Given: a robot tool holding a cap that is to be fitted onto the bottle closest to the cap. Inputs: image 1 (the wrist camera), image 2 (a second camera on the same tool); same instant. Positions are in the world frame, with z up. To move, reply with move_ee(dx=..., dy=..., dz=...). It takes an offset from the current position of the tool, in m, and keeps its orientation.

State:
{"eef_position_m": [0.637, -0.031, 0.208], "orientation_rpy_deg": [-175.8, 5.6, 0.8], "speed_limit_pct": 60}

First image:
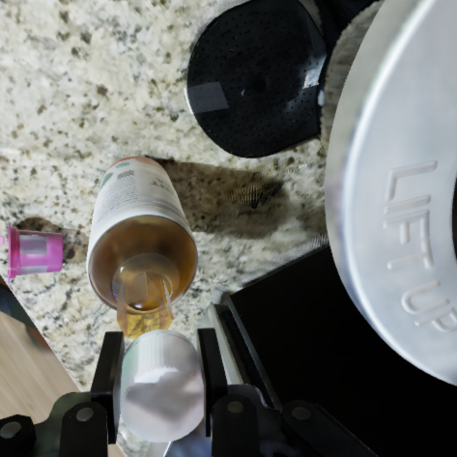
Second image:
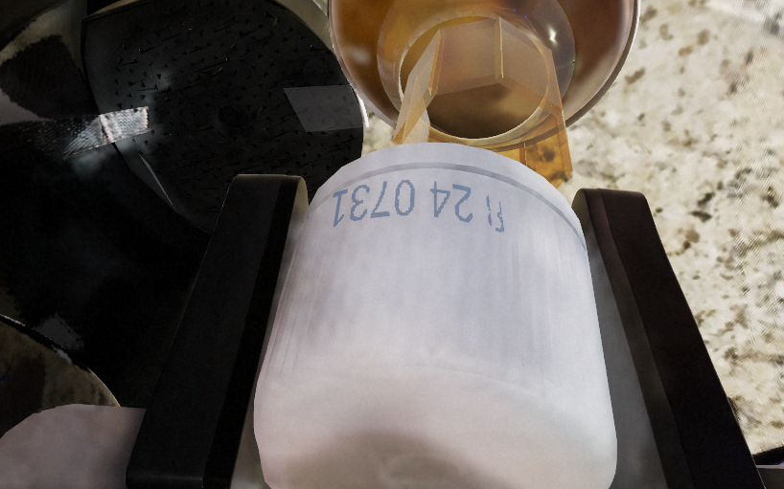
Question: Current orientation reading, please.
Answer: [-175.8, 5.6, 0.8]

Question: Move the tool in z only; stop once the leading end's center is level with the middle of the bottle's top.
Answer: move_ee(dx=0.000, dy=0.000, dz=-0.026)
